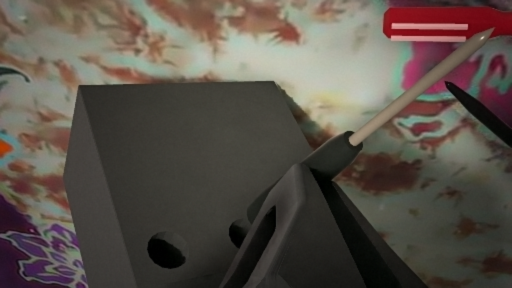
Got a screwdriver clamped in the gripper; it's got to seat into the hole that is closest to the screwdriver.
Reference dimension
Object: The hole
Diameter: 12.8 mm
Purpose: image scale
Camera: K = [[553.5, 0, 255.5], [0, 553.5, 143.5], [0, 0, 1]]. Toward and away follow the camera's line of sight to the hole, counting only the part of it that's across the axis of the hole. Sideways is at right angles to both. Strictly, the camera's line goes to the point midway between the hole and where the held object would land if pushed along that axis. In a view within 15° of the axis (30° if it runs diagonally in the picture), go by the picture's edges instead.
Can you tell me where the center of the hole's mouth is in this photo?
(247,235)

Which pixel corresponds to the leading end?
(257,218)

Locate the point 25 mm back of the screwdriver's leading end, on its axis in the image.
(300,183)

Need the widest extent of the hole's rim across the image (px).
39 px

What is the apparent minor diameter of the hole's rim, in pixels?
31 px

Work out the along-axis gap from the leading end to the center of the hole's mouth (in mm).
12 mm

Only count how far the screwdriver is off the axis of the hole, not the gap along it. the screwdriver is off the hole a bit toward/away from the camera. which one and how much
toward, 2 mm

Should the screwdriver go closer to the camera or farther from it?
Farther

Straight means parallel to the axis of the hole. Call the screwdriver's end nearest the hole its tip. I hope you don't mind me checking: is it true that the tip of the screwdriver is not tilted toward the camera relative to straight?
Yes

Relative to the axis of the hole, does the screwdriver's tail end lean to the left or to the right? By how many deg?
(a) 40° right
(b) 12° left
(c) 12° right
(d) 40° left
c

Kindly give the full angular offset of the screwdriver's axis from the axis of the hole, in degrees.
12°
